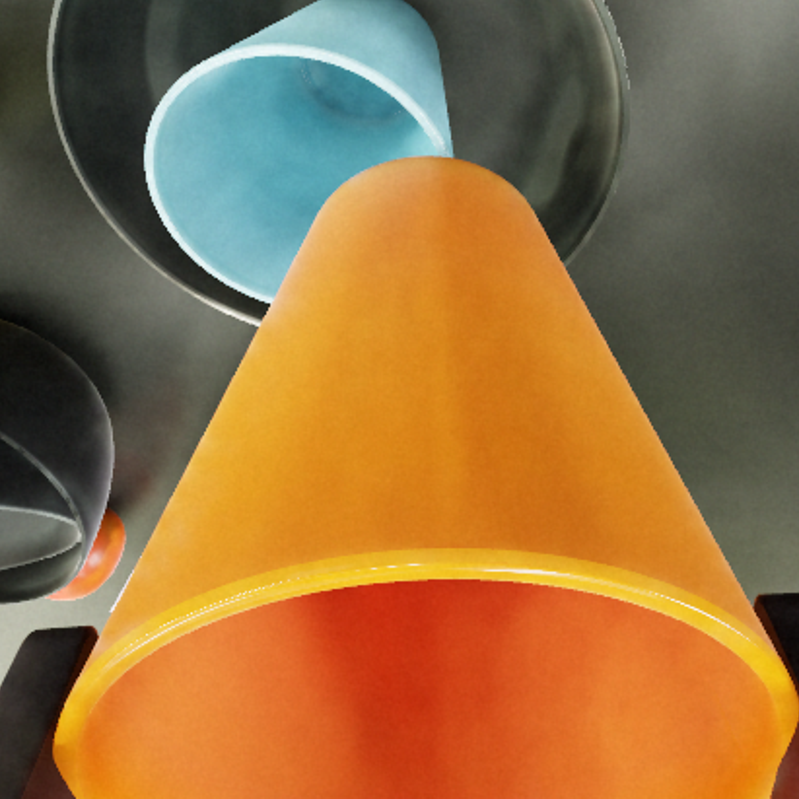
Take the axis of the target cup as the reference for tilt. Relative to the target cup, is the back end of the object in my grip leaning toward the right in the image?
Yes
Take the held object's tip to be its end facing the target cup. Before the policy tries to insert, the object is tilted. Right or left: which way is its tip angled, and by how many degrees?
Left, 6 degrees
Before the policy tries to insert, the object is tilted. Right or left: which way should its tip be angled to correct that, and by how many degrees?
Right, 6 degrees
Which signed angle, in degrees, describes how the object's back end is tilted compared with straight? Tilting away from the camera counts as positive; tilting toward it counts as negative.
-3°
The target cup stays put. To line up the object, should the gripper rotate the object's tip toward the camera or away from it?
Rotate the tip 3° toward the camera.
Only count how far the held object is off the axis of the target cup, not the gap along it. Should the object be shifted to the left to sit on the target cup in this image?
Yes
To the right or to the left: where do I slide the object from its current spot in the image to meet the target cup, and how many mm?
To the left, 33.5 mm
